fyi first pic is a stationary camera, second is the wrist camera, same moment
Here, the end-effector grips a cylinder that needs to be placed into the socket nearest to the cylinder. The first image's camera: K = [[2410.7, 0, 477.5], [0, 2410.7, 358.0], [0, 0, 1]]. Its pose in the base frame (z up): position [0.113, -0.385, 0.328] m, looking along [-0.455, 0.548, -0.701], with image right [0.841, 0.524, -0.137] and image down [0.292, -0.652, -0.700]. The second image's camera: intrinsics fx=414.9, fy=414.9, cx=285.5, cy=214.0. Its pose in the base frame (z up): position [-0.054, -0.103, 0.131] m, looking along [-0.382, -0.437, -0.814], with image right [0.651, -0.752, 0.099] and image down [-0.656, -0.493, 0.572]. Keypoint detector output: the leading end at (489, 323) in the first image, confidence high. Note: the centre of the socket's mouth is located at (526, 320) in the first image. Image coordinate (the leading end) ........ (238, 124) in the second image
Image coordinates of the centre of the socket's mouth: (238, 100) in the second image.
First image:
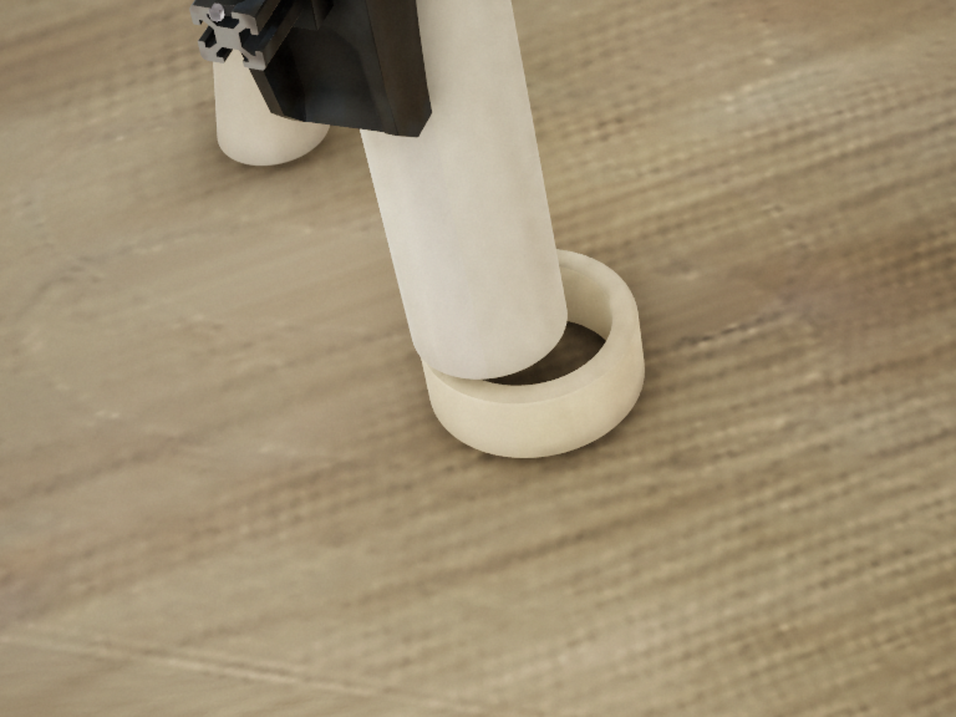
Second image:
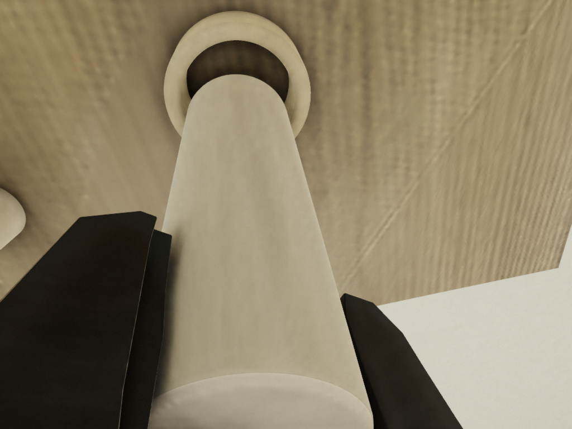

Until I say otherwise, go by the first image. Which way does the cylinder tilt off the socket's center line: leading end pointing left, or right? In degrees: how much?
Right, 0.9°

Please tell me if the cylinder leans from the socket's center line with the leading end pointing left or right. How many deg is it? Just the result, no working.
Right, 0.9°

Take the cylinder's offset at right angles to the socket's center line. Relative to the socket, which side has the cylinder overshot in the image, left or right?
Left

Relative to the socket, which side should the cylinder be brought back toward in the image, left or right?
Right
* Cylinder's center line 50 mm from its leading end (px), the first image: (445, 116)
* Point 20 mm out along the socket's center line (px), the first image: (513, 242)
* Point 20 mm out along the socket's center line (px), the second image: (239, 129)
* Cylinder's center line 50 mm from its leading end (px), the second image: (237, 230)
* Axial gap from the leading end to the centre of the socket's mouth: 0.6 mm
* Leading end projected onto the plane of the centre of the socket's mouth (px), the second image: (238, 124)
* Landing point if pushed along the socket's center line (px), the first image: (489, 325)

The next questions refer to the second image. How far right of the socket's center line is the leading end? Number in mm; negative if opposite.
-0.3

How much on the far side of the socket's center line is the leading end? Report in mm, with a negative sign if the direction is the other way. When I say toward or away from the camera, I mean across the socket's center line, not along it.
6.9

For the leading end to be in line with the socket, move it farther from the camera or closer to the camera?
Closer
